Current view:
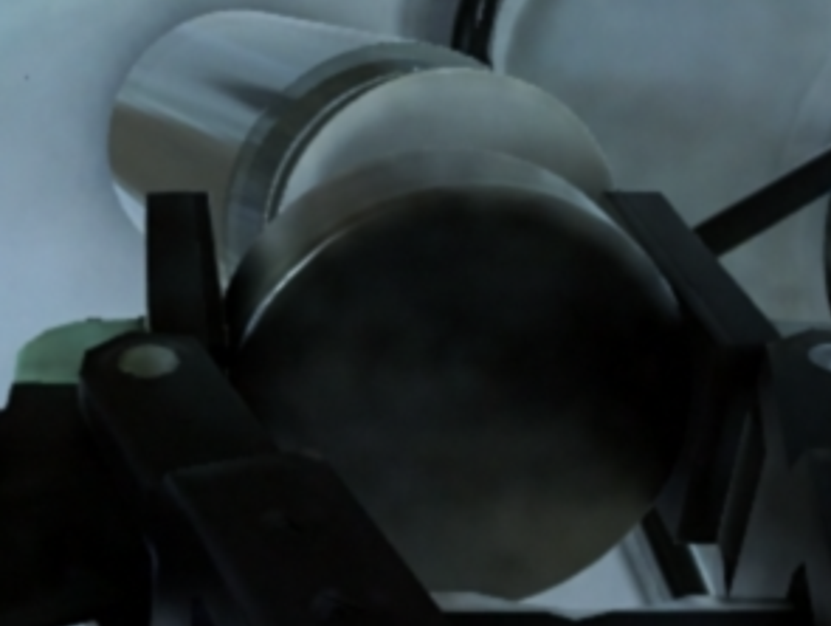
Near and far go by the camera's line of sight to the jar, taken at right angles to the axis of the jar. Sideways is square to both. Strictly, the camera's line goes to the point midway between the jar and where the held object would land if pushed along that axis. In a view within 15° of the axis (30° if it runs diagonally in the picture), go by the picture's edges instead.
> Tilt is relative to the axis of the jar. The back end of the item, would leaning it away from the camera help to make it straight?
Yes
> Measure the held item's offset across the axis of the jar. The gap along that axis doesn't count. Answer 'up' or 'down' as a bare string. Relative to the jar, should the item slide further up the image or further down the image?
up
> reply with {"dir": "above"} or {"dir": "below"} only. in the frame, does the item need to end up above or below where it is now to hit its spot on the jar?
{"dir": "above"}
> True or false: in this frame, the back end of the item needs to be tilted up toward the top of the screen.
True
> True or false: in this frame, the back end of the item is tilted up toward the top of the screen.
False
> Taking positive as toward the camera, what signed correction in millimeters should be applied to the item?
-4.1 mm
